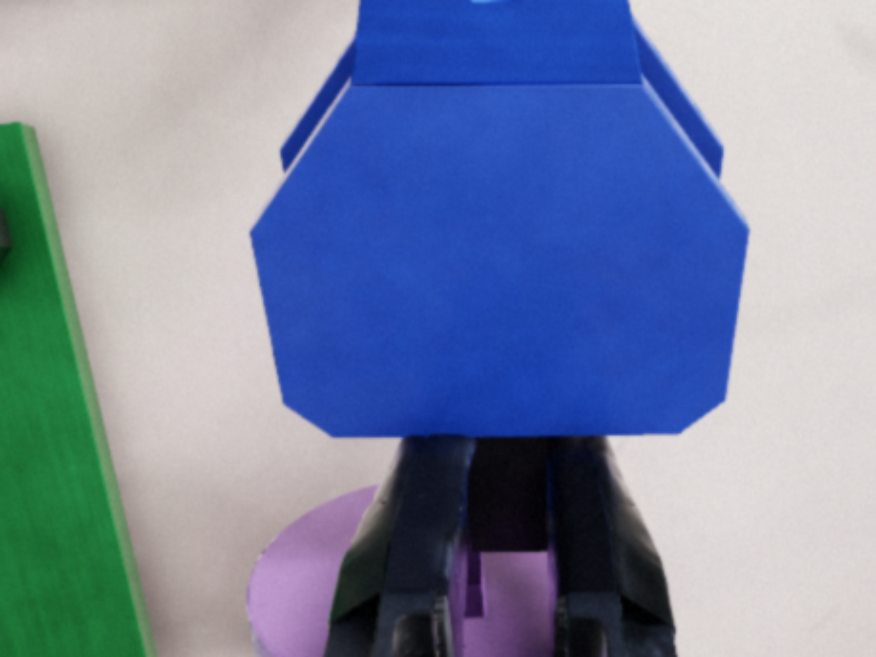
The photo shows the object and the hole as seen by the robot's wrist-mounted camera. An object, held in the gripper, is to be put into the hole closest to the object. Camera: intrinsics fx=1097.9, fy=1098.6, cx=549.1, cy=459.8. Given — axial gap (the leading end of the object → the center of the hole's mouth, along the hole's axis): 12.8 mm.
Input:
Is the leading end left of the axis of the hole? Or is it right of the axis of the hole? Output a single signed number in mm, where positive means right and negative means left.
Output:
12.5
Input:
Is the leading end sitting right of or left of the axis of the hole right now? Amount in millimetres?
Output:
Right, 12.5 mm
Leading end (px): (509, 500)
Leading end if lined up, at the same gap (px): (432, 504)
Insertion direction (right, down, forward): [0.00, 0.87, 0.50]
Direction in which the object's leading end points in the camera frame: [-0.01, 0.75, 0.66]
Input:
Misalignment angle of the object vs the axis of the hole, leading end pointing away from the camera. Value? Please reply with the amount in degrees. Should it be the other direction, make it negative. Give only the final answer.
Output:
11
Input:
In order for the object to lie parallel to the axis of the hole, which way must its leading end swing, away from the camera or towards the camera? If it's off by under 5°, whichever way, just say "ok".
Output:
Towards
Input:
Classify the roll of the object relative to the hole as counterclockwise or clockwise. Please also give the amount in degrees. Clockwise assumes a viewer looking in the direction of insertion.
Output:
Clockwise, 5°
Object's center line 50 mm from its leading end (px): (502, 223)
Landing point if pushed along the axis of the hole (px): (511, 564)
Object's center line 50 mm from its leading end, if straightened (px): (503, 195)
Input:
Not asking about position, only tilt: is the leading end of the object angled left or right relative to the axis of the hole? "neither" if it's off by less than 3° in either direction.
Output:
neither
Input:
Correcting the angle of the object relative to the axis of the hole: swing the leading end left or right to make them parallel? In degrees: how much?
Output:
Left, 1°
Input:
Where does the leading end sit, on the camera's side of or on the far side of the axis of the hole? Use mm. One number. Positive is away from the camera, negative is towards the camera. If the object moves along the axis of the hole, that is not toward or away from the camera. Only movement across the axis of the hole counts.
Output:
0.2
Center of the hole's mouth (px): (436, 568)
